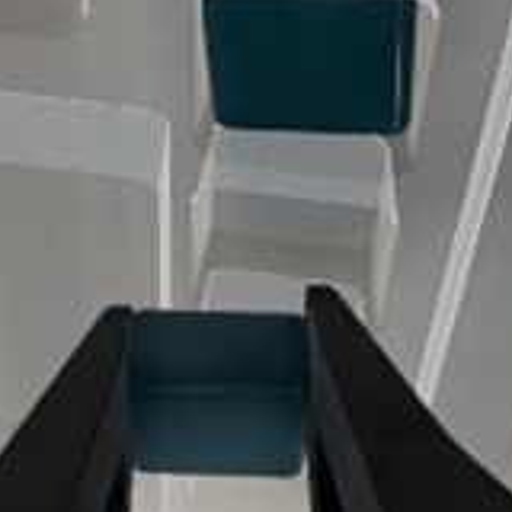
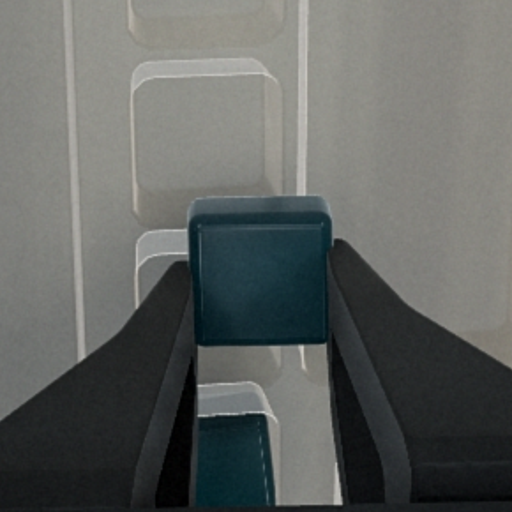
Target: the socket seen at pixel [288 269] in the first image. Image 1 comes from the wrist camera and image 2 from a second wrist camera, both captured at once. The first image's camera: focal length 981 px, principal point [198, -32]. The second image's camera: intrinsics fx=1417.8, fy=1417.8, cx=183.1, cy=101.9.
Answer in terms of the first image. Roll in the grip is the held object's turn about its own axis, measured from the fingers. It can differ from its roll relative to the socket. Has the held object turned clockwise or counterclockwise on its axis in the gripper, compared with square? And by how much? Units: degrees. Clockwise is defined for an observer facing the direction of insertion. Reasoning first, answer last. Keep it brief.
Across its leading end, its midline runs from [131, 351] to [305, 356]
Square in the fingers, that would run from [131, 351] to [305, 355]
So it's rolled about 1° clockwise
So: clockwise, 1°

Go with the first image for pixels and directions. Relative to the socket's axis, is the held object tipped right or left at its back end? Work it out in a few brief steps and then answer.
Leading end at [218, 353]
10 mm back along its center line: [217, 438]
If it were straight, that would be at [206, 436]
The difference has a component of 10.6 px right
At about 9.27 px/mm, that's 10.6 / 9.27 = 1.1 mm
Its back end leans asin(1.1 / 10) = 6° that way, so its leading end points left
So: right

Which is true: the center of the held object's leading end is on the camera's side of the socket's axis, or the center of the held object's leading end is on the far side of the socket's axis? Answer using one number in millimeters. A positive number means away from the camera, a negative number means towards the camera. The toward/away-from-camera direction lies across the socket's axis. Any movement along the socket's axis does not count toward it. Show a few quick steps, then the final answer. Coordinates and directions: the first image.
The first image: leading end at [218, 353], socket at [288, 269]
The second image: leading end at [259, 257], socket at [209, 323]
Let g be the gap along the axis, d the offset away from the first image's camera, and s the offset to the right in the first image
s ≈ -6.7 mm
In the first image it looks 10.2 mm out along the axis: 0.8 g + 0.61 d + 0.02 s = 10.2
In the second image it looks -7.5 mm out along the axis: 0.46 g - 0.86 d - 0.21 s = -7.5
Solving: g = 3.6 mm, d = 12.3 mm
So: 12.3

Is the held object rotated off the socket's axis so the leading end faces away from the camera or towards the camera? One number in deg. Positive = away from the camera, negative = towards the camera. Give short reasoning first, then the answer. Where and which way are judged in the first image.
Leading end at [218, 353]
10 mm back along its center line: [217, 438]
If it were straight, that would be at [206, 436]
The difference has a component of 0.8 px away from the camera
At about 4.86 px/mm, that's 0.8 / 4.86 = 0.2 mm
Its back end leans asin(0.2 / 10) = 1° that way, so its leading end points towards the camera
So: -1

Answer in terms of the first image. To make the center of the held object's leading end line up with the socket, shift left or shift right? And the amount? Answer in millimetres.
right, 6.7 mm
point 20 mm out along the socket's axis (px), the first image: [273, 443]
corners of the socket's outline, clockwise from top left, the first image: [190, 186], [404, 213], [375, 344], [187, 318]
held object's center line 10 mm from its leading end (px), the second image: [261, 285]
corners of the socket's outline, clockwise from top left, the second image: [134, 256], [283, 249], [281, 387], [137, 395]
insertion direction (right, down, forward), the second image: [-0.10, -0.31, 0.95]
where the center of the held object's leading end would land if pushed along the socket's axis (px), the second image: [255, 247]
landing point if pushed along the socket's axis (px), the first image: [222, 326]
